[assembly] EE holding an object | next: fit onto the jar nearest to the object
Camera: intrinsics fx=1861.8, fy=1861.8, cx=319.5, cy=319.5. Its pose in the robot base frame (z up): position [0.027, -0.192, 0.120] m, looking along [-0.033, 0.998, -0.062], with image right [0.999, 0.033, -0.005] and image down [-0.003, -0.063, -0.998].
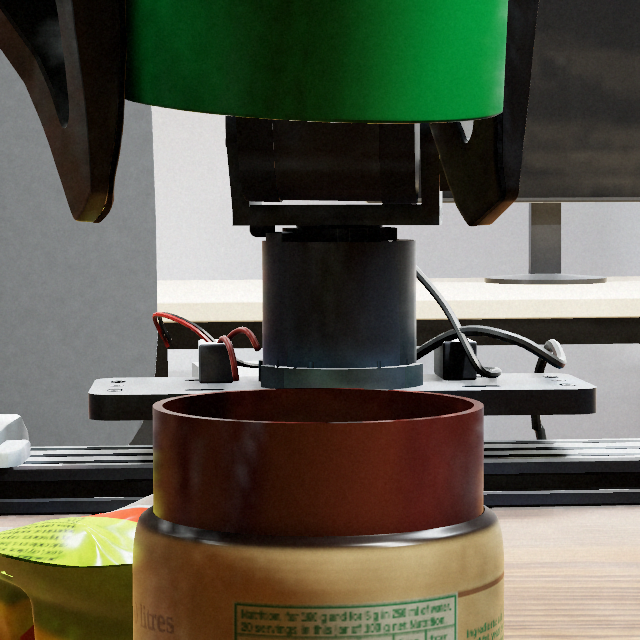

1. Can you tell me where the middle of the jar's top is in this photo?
(318, 403)

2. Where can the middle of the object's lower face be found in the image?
(308, 100)

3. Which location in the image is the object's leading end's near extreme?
(305, 121)

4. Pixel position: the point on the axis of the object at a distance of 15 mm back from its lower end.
(312, 10)

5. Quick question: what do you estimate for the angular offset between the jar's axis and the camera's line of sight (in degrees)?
83.9°

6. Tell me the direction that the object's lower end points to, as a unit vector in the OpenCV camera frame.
[-0.05, 0.98, 0.21]

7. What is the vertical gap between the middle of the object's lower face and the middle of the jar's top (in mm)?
53.1 mm

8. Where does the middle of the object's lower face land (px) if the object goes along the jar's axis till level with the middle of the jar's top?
(309, 412)

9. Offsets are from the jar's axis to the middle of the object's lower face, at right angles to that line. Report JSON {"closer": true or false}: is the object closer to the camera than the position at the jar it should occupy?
{"closer": true}

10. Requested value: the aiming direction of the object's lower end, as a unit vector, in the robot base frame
[-0.06, 0.15, -0.99]

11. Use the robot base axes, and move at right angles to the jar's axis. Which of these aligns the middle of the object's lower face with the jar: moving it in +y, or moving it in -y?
+y

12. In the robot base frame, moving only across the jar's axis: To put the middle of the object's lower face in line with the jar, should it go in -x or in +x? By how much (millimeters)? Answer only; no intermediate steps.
+x, 1.1 mm

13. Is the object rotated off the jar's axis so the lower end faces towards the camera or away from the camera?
away
